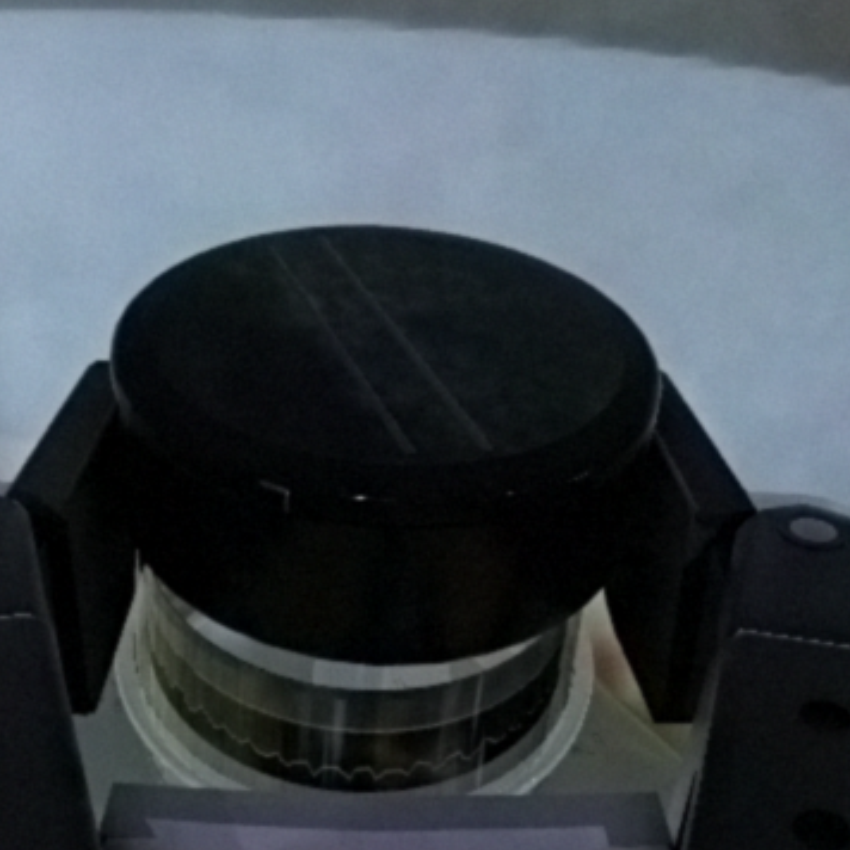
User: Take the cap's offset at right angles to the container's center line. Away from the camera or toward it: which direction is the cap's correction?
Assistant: Toward the camera.
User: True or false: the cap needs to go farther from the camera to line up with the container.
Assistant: False
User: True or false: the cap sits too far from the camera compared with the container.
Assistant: True
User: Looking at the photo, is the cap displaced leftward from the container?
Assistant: No
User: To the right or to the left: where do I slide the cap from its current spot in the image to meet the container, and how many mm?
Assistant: To the left, 0.9 mm
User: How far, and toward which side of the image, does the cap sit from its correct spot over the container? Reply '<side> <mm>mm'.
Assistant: right 0.9mm
